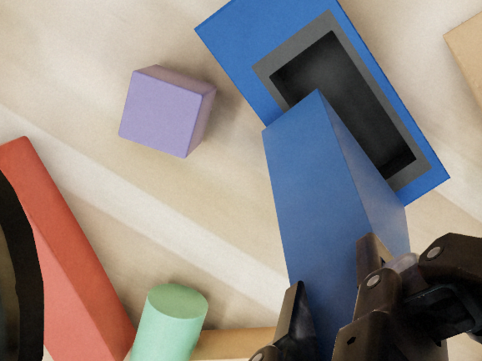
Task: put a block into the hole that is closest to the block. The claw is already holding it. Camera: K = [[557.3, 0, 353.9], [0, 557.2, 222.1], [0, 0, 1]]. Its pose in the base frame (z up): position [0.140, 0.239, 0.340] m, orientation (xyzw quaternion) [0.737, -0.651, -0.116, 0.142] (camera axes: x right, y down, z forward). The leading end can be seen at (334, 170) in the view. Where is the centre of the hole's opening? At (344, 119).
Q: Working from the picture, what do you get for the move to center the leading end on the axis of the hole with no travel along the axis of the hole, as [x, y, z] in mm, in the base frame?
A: [25.1, -2.4, 0.0]

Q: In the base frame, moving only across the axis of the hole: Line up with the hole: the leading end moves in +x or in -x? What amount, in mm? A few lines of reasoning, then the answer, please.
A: Move right ≈ 5.5 mm, along [0.13, -0.99, 0.00]
Move down in the image ≈ -24.6 mm, along [-0.99, -0.13, 0.00]
x: 5.5 × 0.13 + -24.6 × -0.99 = 25.1 mm
Answer: 25.1 mm +x

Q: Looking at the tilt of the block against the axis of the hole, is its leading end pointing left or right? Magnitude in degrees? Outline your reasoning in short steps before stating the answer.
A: Leading end at (334, 170)
50 mm back along its center line: (326, 197)
If it were straight, that would be at (332, 201)
The difference has a component of 5.2 px left
At about 2.34 px/mm, that's 5.2 / 2.34 = 2.2 mm
Its back end leans asin(2.2 / 50) = 3° that way, so its leading end points right
Answer: 3° right

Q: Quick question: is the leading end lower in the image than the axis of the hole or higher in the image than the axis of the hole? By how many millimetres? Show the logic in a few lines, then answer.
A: Leading end at (334, 170), hole at (344, 119)
Gap along the axis ≈ 6.8 mm
Pushed straight in, it lands at (334, 166)
Its miss has a component of 47.1 px down in the image
Scale that way ≈ 1.91 px/mm
Offset = 47.1 / 1.91 = 24.7 mm
Answer: 24.7 mm lower

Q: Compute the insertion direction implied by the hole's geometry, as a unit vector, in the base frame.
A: [0.00, 0.00, -1.00]

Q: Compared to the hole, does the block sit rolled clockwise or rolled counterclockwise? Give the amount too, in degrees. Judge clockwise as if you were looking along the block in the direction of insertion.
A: 2° counterclockwise

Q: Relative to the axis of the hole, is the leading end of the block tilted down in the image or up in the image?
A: Down

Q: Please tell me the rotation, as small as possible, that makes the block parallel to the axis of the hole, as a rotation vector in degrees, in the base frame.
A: [3, -2, 0]
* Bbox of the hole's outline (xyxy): [267, 29, 417, 199]
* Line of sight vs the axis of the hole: 11°
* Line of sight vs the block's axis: 14°
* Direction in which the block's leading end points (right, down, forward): [0.03, -0.32, 0.95]
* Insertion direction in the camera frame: [-0.01, -0.36, 0.93]
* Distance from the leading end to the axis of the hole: 25.2 mm
